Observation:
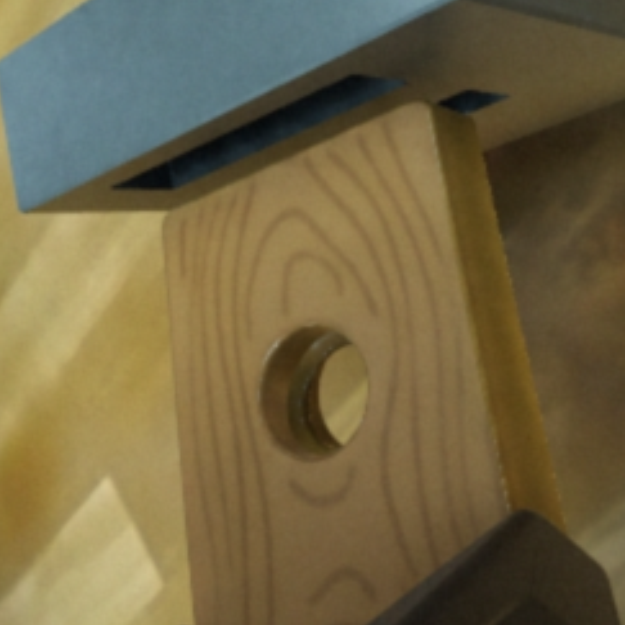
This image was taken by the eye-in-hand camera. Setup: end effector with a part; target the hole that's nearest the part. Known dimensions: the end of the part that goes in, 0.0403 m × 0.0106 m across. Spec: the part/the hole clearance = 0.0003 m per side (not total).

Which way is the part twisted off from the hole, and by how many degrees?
Clockwise, 4°
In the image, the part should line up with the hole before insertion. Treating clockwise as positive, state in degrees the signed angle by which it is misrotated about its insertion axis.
+4°
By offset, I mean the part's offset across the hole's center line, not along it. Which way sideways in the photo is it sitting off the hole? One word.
right
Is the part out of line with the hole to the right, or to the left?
right
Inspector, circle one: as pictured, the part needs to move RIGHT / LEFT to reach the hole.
Left
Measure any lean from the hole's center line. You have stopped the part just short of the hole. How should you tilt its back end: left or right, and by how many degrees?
Right, 4°
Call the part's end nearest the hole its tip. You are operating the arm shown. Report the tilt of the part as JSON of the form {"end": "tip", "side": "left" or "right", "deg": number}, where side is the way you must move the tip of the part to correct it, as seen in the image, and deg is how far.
{"end": "tip", "side": "left", "deg": 4}
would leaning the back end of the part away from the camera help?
yes
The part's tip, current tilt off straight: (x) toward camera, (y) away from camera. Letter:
y
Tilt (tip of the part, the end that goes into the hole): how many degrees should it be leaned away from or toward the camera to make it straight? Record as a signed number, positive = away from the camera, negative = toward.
-10°
